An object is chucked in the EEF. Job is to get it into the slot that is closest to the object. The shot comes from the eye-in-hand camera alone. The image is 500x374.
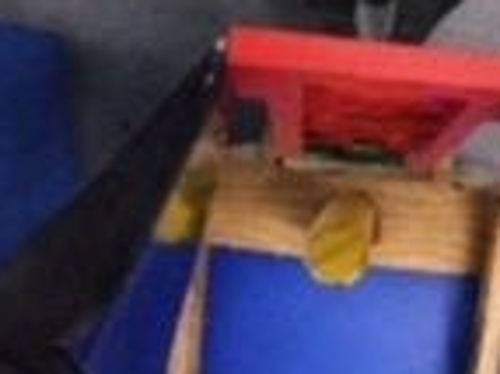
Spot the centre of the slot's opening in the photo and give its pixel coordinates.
(355, 160)
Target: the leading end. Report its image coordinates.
(352, 156)
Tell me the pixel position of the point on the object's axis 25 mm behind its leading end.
(359, 142)
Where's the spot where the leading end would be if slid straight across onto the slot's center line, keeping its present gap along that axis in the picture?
(354, 162)
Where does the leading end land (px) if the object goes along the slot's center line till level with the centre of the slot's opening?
(354, 155)
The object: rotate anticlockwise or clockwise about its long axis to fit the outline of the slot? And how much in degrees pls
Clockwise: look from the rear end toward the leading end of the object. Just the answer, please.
1° clockwise
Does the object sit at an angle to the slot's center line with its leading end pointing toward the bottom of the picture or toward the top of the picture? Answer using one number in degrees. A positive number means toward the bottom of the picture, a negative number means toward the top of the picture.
13
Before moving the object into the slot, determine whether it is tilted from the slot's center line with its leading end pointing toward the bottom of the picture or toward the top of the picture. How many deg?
13° down
